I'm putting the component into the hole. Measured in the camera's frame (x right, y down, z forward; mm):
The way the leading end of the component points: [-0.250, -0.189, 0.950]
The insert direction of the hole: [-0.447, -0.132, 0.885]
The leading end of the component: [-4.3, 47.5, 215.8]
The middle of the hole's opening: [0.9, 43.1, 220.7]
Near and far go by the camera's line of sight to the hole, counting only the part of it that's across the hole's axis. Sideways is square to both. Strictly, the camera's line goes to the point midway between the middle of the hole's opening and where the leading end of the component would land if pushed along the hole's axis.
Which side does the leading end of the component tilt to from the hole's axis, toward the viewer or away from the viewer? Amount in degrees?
7.6 deg away
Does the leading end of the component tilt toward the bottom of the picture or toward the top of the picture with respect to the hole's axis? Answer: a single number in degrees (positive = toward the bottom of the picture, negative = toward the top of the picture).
-9.8
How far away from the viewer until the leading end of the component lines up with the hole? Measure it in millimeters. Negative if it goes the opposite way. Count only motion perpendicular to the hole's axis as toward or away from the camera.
3.1
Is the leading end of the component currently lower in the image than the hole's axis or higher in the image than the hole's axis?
lower
